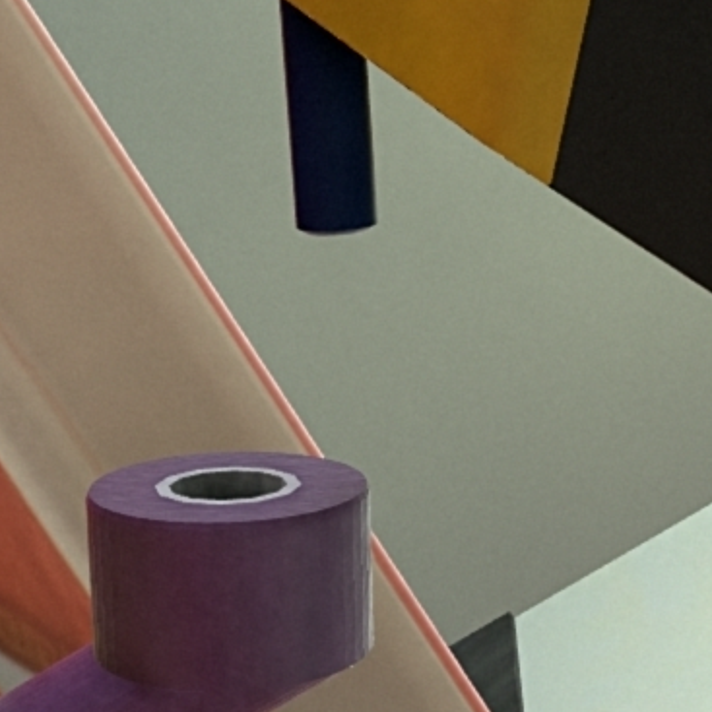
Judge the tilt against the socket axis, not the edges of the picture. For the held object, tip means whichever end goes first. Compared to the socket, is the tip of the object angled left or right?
Right.
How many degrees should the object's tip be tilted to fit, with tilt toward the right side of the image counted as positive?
-3°
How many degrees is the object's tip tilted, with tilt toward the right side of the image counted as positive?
3°
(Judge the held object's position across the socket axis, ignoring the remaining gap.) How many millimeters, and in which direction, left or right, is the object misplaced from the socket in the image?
9.9 mm, right
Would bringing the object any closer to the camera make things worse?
No
